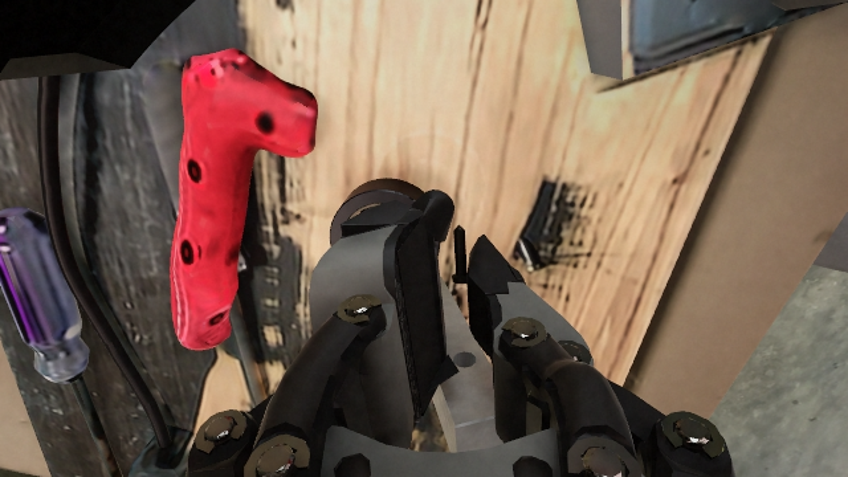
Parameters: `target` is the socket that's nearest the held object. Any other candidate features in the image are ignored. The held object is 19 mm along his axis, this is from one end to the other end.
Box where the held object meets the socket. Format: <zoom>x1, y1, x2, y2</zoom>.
<zoom>340, 180, 570, 410</zoom>
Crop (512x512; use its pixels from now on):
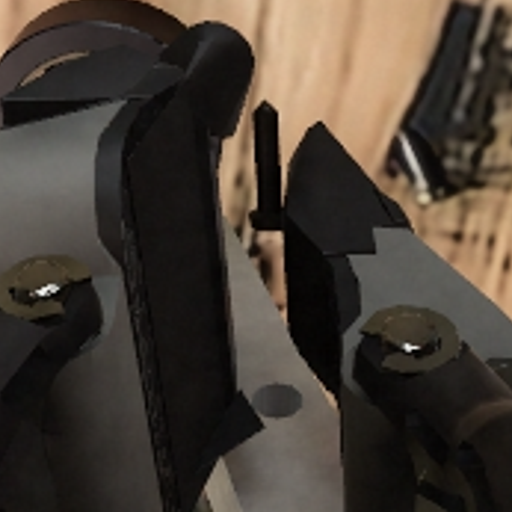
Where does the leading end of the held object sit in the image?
(271, 226)
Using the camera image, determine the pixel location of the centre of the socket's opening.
(277, 400)
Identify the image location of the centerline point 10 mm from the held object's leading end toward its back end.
(267, 160)
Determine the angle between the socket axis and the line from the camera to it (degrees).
50
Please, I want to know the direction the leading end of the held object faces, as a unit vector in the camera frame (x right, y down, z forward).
[0.07, 0.97, 0.24]
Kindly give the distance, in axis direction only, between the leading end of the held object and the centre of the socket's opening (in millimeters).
32
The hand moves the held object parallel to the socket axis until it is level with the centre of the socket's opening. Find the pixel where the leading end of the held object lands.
(281, 400)
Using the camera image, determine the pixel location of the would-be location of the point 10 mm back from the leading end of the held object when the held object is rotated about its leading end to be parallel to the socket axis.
(267, 165)
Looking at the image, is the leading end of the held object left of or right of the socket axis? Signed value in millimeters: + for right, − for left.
1
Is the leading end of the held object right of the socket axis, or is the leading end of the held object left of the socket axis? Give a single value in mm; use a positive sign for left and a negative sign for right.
-1
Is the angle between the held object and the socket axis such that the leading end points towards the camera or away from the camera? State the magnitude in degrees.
10° towards
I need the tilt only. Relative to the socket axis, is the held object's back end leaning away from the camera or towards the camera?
away
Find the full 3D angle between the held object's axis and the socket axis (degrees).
10
